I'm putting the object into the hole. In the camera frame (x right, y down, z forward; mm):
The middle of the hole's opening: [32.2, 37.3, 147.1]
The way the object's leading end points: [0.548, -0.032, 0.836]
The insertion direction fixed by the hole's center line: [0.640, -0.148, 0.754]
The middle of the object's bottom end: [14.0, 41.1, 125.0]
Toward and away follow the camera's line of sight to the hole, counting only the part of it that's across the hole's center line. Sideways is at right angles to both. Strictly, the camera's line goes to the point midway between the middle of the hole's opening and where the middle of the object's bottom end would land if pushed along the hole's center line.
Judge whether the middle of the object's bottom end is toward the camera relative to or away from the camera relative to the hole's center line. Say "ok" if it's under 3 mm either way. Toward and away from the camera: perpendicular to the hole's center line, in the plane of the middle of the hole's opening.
ok
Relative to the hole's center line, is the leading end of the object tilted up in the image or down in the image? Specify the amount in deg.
down, 0.7 degrees
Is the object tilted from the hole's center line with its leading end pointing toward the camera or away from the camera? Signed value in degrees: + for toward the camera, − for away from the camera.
-9.7
